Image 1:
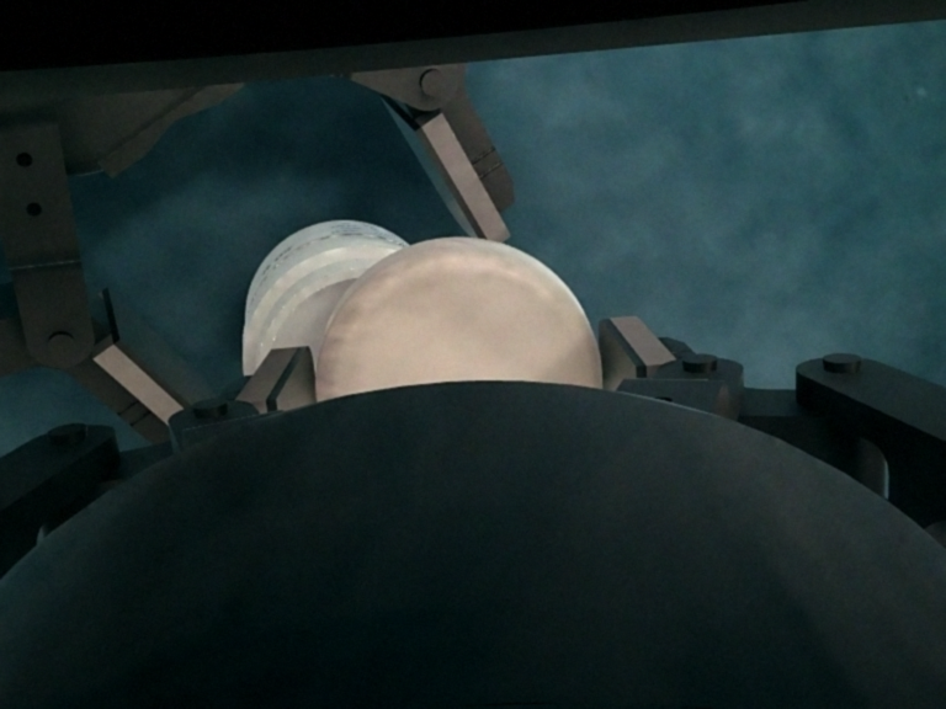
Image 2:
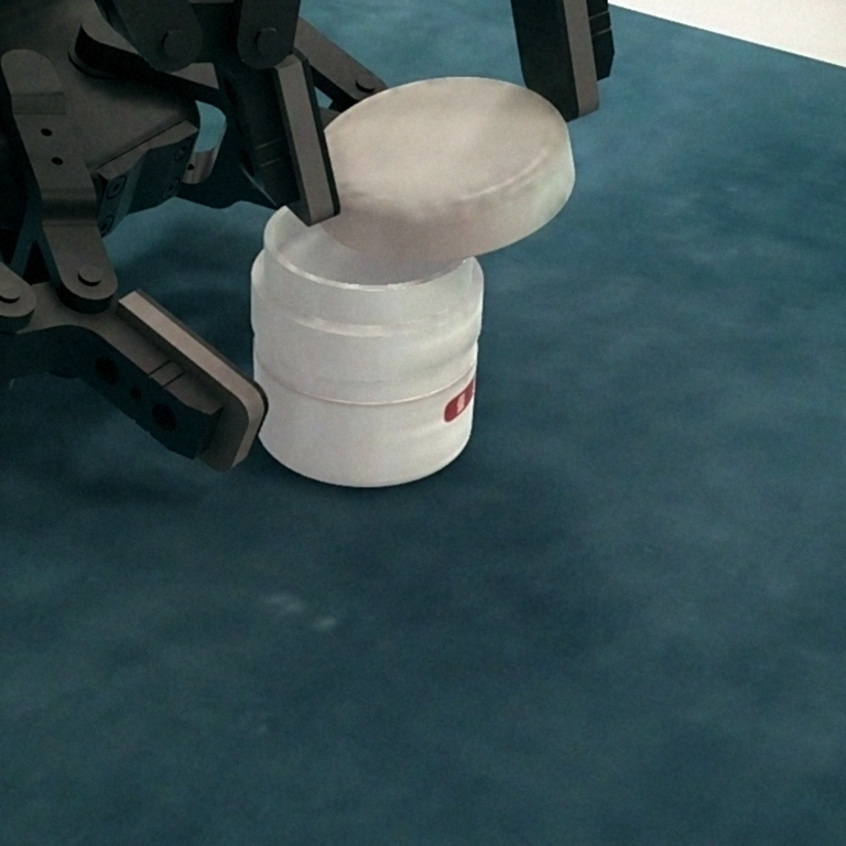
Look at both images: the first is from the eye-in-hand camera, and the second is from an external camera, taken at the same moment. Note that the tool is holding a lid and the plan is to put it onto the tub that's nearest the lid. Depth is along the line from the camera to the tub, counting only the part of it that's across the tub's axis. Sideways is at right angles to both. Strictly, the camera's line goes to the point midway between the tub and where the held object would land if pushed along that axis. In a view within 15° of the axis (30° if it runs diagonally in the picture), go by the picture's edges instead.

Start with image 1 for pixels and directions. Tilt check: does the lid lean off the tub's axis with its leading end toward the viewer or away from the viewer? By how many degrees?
5 degrees away

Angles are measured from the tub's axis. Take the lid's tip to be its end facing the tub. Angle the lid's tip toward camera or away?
toward

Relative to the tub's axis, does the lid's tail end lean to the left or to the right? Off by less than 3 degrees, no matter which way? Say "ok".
Left

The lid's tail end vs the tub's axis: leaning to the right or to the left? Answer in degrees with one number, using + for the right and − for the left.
-10

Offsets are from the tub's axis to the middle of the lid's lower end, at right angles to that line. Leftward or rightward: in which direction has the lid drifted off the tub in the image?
Rightward

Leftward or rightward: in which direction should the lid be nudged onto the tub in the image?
Leftward
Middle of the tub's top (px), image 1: (367, 373)
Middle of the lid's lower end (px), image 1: (458, 374)
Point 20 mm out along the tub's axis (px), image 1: (381, 407)
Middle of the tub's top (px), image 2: (368, 236)
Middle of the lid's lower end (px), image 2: (444, 189)
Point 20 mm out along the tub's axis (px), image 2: (371, 151)
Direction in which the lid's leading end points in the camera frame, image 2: [0.13, 0.78, 0.61]
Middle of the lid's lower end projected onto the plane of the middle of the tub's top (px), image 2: (442, 221)
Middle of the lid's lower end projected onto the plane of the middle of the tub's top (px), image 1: (450, 362)
